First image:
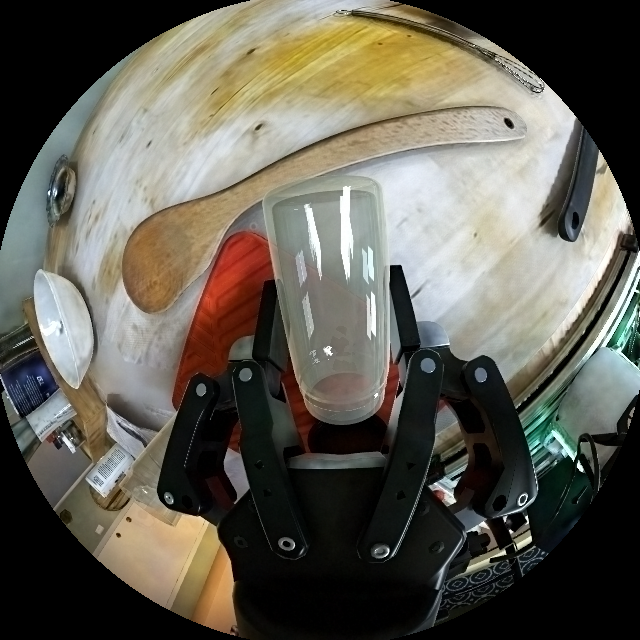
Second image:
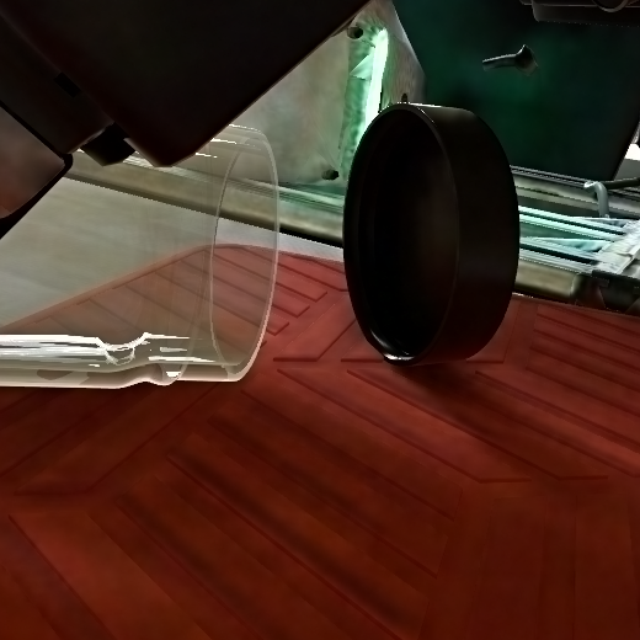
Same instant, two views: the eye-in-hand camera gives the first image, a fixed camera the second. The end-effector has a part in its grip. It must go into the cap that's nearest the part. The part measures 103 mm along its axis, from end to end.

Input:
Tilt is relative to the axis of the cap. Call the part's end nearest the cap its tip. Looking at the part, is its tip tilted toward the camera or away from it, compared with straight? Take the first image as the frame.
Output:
away
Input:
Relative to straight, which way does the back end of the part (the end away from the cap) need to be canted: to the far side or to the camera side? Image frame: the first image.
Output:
Far side
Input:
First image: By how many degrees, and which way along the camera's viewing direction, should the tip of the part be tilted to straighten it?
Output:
7° toward the camera
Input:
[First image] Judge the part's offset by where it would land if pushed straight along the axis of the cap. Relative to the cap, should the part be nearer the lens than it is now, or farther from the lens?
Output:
Nearer
